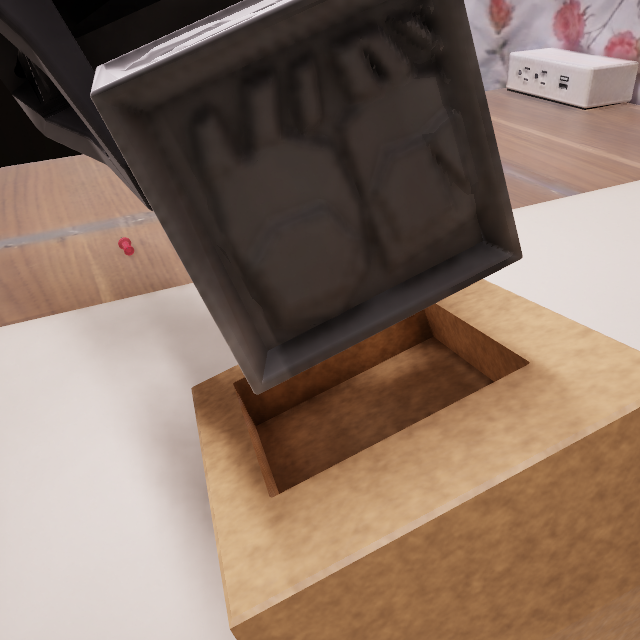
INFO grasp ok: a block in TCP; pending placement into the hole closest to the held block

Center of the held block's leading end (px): [343, 273]
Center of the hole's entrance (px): [358, 374]
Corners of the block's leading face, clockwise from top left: [211, 284], [402, 189], [525, 258], [256, 397]
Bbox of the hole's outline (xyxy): [232, 291, 531, 498]
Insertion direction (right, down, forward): [0.38, 0.85, 0.37]
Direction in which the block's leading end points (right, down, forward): [0.35, 0.79, 0.50]
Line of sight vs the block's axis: 63°
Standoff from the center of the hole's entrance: 26.6 mm
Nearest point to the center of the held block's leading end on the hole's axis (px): [315, 276]
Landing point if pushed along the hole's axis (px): [385, 376]
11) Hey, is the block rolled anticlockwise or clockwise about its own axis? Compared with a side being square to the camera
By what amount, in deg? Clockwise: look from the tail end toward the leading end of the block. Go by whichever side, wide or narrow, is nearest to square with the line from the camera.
10° anticlockwise
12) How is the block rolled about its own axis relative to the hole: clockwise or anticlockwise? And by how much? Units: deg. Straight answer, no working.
1° clockwise
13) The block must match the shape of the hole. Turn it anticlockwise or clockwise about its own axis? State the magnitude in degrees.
1° anticlockwise
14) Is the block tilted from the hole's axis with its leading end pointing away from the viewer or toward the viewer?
Away
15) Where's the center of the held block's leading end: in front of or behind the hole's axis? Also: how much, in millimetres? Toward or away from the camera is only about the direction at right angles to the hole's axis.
6.1 mm in front
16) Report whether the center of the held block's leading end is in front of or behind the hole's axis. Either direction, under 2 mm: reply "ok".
In front
